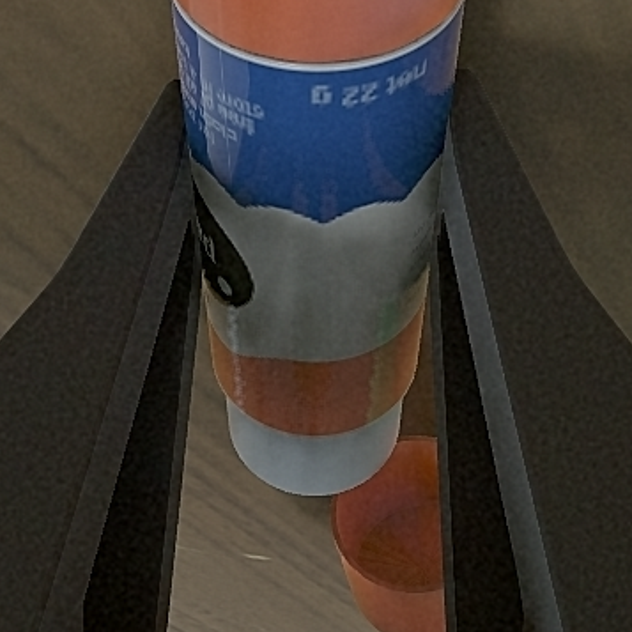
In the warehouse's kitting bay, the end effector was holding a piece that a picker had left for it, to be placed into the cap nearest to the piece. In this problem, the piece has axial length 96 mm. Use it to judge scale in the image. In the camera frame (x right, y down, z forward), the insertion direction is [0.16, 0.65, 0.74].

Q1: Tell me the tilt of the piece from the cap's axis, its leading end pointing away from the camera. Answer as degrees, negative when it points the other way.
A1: 1
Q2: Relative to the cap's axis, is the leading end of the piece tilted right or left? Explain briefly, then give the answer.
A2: Leading end at (314, 417)
50 mm back along its center line: (316, 181)
If it were straight, that would be at (249, 185)
The difference has a component of 66.2 px right
At about 9.14 px/mm, that's 66.2 / 9.14 = 7.2 mm
Its back end leans asin(7.2 / 50) = 8° that way, so its leading end points left
Answer: left
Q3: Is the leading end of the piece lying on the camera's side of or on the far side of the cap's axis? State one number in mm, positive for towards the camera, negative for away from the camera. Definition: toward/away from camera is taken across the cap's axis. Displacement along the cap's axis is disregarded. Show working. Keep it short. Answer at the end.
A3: Leading end at (314, 417), cap at (413, 510)
Gap along the axis ≈ 31.0 mm
Pushed straight in, it lands at (341, 515)
Its miss has a component of 10.7 px away from the camera
Scale that way ≈ 5.76 px/mm
Offset = 10.7 / 5.76 = 1.9 mm
Answer: -1.9
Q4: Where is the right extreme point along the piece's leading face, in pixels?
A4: (397, 405)
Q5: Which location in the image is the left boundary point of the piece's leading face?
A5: (229, 430)
